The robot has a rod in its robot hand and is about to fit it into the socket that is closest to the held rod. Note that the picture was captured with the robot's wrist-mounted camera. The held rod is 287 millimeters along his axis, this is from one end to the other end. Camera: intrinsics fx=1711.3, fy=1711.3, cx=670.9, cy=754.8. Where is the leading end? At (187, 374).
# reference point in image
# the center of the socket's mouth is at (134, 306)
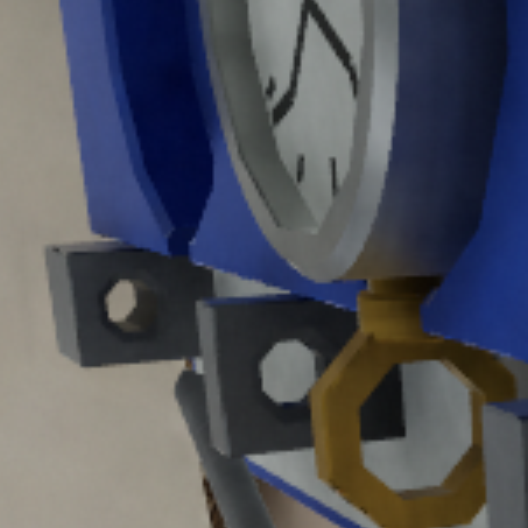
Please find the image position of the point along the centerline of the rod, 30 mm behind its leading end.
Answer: (232, 482)
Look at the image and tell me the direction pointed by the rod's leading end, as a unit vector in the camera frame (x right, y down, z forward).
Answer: [-0.38, -0.59, 0.71]
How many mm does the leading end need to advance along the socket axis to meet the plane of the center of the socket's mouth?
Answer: Can't tell exactly when looking along the axis: about 4 to 30 mm. A side view would help.
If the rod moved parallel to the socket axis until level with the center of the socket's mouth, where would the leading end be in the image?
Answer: (163, 362)
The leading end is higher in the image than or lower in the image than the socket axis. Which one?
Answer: lower
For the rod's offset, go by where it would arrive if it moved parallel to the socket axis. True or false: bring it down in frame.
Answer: False
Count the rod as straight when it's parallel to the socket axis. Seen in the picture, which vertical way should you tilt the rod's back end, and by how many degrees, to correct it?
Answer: Up, 17°
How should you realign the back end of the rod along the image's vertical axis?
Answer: Tilt it up
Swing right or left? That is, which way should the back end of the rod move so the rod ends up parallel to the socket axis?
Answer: right
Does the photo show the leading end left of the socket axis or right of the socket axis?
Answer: right
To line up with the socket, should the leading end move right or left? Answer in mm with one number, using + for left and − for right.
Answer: 3.1
